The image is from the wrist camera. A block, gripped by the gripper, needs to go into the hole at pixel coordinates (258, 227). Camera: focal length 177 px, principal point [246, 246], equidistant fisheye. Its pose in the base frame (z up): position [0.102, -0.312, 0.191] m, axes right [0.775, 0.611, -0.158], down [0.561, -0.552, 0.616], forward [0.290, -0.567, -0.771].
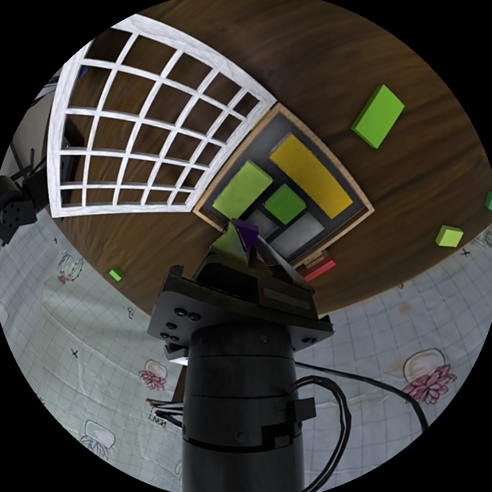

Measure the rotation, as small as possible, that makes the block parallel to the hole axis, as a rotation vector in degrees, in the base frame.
[6, -9, 0]
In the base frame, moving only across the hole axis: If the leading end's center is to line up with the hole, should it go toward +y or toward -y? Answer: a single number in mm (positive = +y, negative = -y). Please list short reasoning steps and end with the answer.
Move to the right ≈ 16.5 mm, along [0.89, 0.45, 0.00]
Move away from the viewer ≈ -3.6 mm, along [0.45, -0.89, 0.00]
y: 16.5 × 0.45 + -3.6 × -0.89 = 10.6 mm
So: 10.6
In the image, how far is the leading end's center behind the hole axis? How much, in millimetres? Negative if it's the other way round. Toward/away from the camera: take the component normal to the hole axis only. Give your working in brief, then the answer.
Leading end at [240, 232], hole at [258, 227]
Gap along the axis ≈ 11.7 mm
Pushed straight in, it lands at [242, 226]
Its miss has a component of 2.9 px away from the viewer
Scale that way ≈ 0.81 px/mm
Offset = 2.9 / 0.81 = 3.6 mm
So: 3.6
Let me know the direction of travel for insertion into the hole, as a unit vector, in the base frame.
[0.00, 0.00, -1.00]
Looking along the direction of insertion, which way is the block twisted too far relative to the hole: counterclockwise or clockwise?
counterclockwise
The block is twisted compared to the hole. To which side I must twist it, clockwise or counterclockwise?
Clockwise
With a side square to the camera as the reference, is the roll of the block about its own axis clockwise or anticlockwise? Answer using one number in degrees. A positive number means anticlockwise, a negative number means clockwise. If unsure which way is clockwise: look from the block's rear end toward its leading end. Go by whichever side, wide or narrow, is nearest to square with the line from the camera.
-21
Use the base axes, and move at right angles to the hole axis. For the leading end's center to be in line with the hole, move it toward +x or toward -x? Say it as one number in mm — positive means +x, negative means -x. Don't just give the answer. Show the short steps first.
Move to the right ≈ 16.5 mm, along [0.89, 0.45, 0.00]
Move away from the viewer ≈ -3.6 mm, along [0.45, -0.89, 0.00]
x: 16.5 × 0.89 + -3.6 × 0.45 = 13.1 mm
So: 13.1
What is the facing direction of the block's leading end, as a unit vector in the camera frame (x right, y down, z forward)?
[-0.02, -0.64, 0.77]
